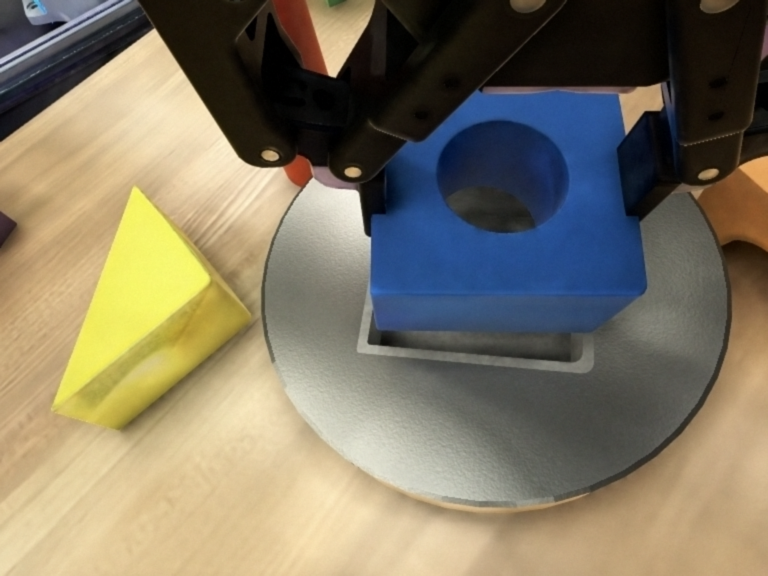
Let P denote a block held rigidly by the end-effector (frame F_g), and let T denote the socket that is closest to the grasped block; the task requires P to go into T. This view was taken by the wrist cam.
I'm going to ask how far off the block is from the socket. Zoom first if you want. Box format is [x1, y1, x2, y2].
[260, 70, 650, 460]
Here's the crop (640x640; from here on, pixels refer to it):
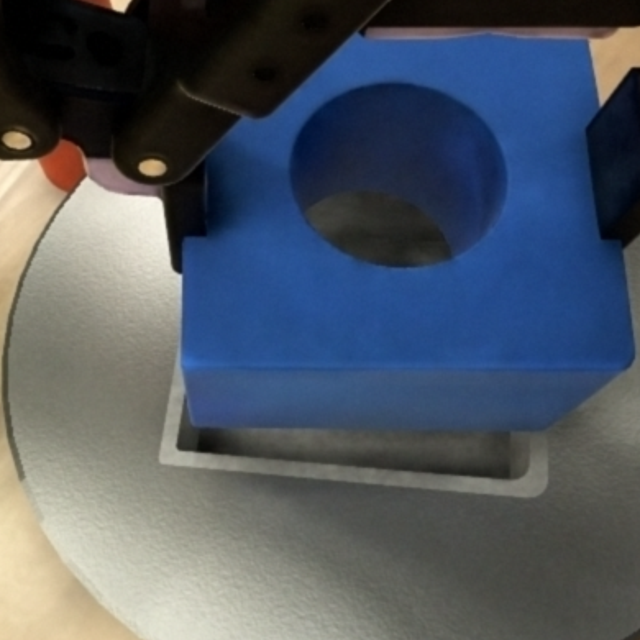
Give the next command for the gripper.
Tilt the block's top 7° to the left and 8° further from the camera, pivoting on its bottom. Turn it 7° clockwise, as seen from its top. Move the block 1 mm to the left and 4 mm nearer to the camera. Then push it straight in.
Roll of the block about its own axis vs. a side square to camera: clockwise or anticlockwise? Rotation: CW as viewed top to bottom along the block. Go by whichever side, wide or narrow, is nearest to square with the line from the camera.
Anticlockwise
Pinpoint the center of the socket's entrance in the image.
x=356, y=313
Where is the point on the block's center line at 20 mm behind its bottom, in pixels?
x=380, y=220
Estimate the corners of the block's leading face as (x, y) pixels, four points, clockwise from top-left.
x=198, y=121, x=518, y=120, x=559, y=432, x=190, y=428
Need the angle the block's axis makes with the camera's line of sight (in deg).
27
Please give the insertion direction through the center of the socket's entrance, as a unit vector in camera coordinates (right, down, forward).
[0.15, 0.46, 0.87]
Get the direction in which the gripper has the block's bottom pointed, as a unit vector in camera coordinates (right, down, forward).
[0.04, 0.33, 0.94]
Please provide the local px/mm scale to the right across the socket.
4.3
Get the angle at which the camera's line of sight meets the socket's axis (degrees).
31
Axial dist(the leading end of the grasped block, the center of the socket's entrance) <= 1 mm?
No
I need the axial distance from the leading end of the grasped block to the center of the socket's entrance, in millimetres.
15
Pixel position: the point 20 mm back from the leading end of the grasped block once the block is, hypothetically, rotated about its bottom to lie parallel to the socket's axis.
x=367, y=209
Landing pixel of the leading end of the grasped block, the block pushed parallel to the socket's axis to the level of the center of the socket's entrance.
x=363, y=300
